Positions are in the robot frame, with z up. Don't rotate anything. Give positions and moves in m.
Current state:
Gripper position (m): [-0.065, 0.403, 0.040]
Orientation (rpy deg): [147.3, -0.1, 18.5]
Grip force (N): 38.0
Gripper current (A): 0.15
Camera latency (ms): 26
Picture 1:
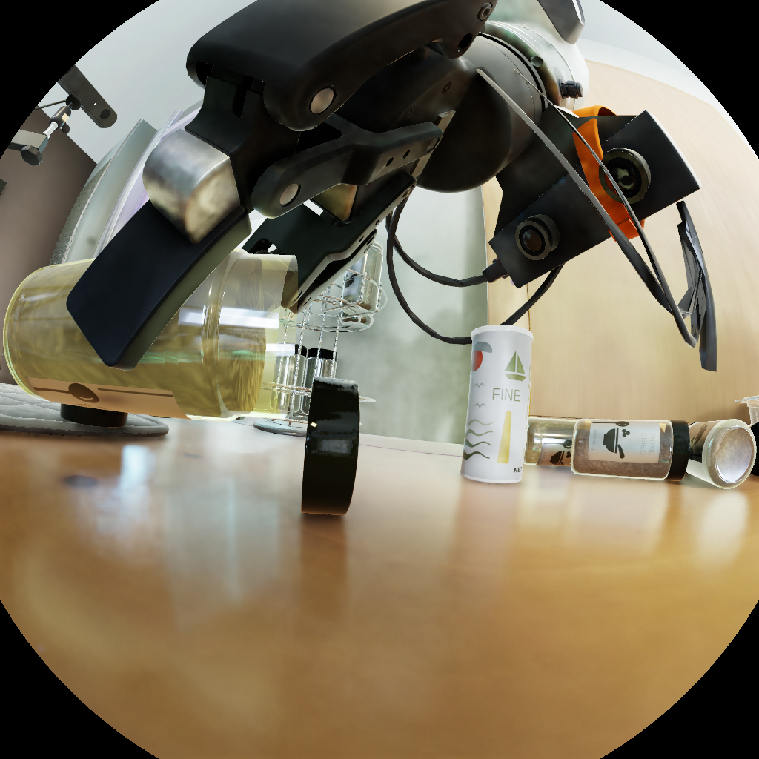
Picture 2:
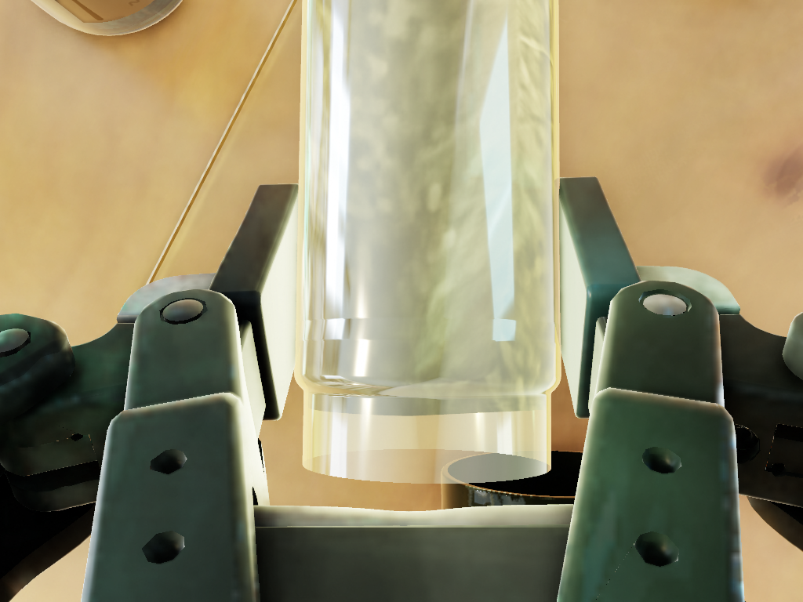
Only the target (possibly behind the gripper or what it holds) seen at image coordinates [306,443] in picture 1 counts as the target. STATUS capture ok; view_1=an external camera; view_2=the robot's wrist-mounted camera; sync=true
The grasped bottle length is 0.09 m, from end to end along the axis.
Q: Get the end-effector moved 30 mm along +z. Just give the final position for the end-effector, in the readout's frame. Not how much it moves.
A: [-0.065, 0.403, 0.070]
